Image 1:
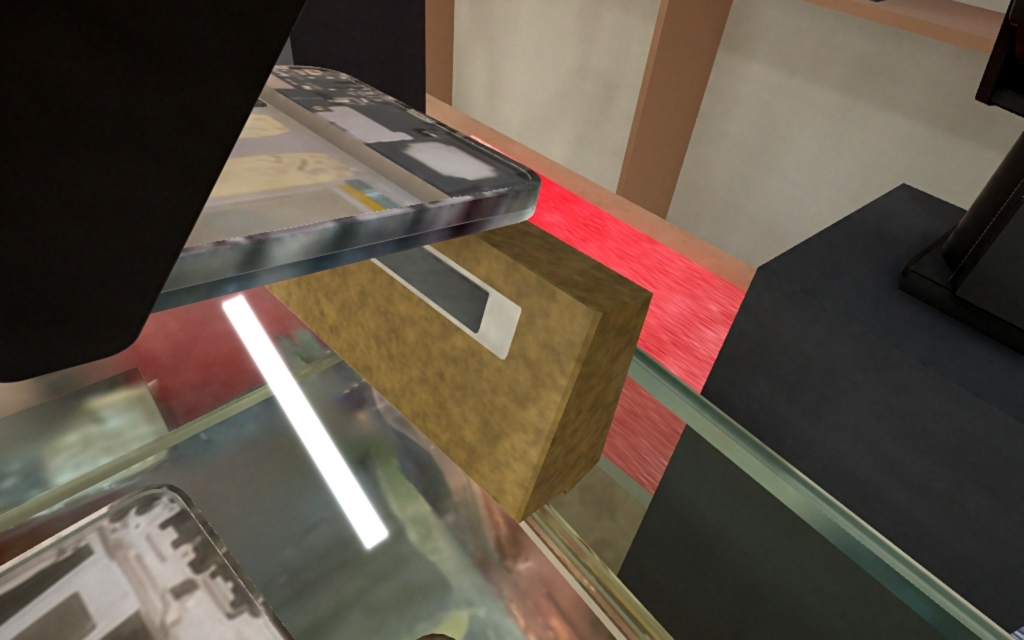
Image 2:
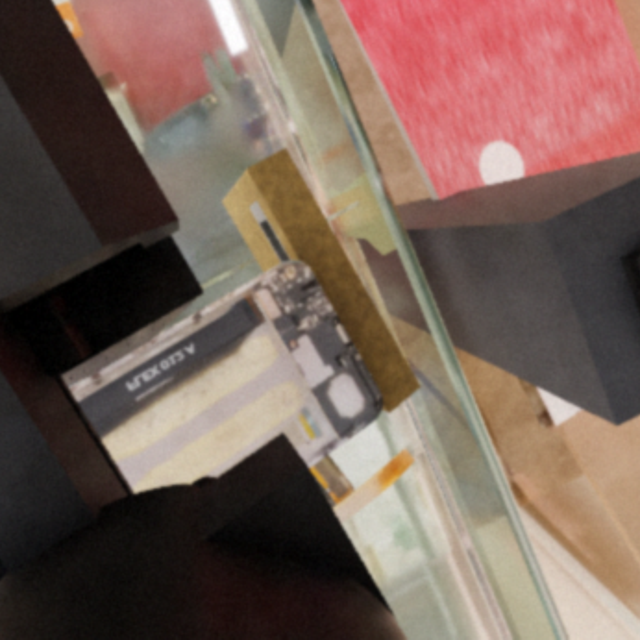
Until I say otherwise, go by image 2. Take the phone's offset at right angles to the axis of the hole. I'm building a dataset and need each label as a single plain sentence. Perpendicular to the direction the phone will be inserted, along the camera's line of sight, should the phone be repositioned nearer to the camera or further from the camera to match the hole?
It should be repositioned further from the camera.
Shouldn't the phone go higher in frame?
Yes
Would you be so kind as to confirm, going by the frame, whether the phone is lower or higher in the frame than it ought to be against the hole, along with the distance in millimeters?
Lower, 22 mm
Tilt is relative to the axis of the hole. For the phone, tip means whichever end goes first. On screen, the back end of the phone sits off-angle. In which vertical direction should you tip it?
Down
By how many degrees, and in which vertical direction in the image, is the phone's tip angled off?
2° down
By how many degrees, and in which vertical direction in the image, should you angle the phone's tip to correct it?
2° up
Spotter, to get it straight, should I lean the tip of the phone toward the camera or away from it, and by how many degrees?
Away from the camera, 5°
